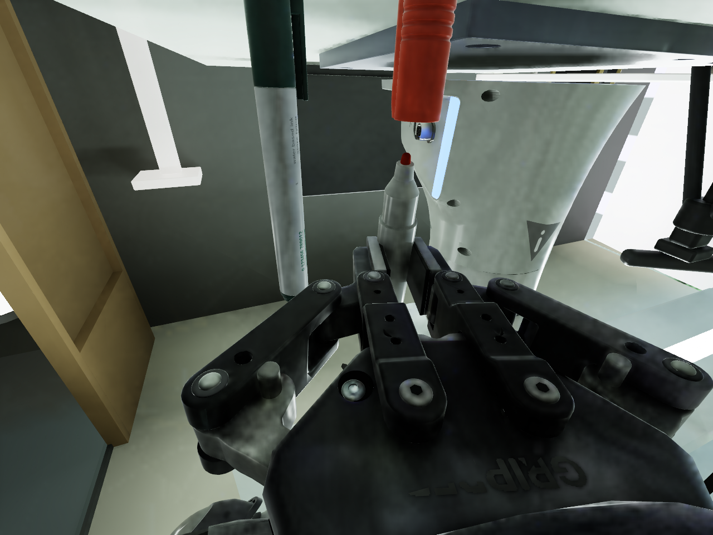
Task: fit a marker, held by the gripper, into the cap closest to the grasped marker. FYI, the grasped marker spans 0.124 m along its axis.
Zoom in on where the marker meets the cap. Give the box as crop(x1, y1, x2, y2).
crop(330, 90, 470, 230)
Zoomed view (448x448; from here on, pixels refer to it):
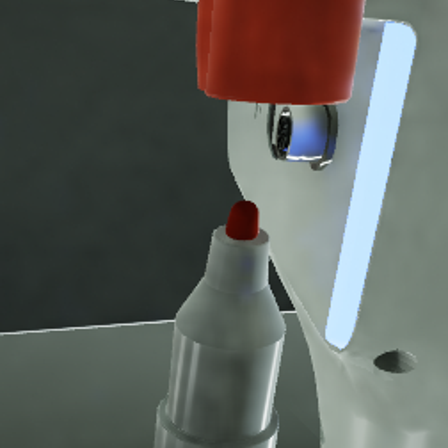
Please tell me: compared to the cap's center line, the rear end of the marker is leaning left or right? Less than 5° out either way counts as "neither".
neither
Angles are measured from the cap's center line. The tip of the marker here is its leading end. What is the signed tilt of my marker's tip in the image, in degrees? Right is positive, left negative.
3°
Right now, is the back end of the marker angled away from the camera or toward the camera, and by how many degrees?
Away from the camera, 11 degrees
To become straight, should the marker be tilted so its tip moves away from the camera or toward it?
It should be tilted so its tip moves away from the camera.
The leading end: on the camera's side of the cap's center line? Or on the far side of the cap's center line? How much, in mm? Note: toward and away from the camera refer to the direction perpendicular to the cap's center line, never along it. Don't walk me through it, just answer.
Camera's side, 1.6 mm
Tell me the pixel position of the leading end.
(245, 201)
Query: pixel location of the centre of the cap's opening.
(276, 95)
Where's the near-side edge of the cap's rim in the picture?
(276, 102)
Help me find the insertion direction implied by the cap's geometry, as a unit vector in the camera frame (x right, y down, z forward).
[0.01, -0.86, -0.51]
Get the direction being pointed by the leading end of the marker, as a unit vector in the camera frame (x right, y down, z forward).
[0.02, -0.75, -0.66]
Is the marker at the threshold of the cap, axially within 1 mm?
No
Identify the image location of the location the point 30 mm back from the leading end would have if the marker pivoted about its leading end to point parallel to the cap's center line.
(225, 432)
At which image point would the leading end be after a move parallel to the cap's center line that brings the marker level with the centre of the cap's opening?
(255, 96)
